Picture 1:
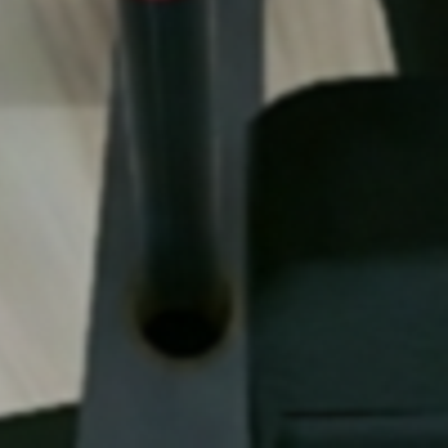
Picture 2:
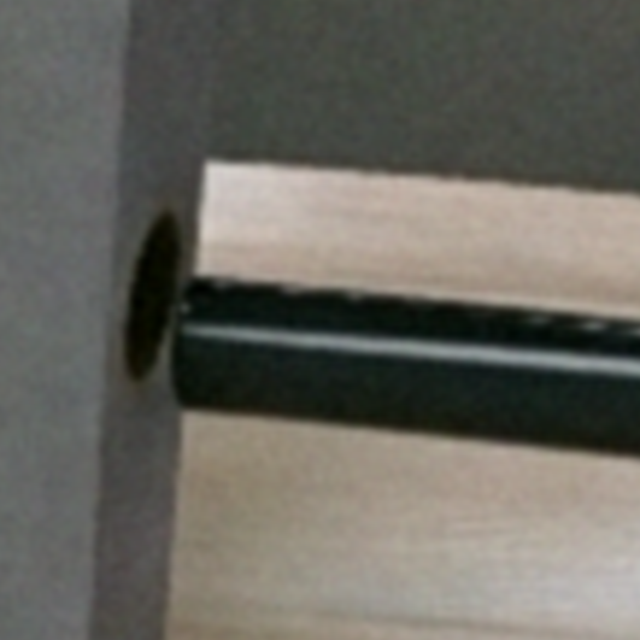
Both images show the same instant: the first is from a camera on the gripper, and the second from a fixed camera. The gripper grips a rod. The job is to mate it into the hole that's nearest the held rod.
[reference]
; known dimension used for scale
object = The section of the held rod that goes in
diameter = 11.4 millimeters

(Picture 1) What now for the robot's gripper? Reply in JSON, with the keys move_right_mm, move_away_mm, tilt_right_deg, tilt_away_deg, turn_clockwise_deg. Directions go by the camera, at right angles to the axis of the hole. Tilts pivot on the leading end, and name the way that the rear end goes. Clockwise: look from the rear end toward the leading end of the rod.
{"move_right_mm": 0.6, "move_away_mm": -3.8, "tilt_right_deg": 4, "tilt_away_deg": 4, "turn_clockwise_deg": 0}
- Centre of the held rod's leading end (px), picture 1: [182, 267]
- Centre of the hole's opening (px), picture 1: [183, 304]
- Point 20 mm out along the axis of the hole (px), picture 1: [189, 227]
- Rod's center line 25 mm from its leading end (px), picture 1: [176, 181]
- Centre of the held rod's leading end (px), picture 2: [179, 342]
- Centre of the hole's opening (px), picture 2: [153, 296]
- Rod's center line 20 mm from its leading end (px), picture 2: [421, 367]
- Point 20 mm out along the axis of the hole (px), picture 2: [392, 343]
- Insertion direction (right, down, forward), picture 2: [-0.96, -0.21, 0.17]
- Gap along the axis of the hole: 2 mm
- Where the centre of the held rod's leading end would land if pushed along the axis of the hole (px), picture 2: [151, 337]
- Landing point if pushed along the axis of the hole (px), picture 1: [181, 276]
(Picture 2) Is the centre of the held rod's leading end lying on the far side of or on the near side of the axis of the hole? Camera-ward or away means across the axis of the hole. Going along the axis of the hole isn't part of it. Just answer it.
Far side
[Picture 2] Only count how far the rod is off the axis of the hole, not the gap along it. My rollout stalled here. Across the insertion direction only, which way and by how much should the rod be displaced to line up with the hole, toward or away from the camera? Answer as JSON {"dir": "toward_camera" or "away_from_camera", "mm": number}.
{"dir": "toward_camera", "mm": 2}
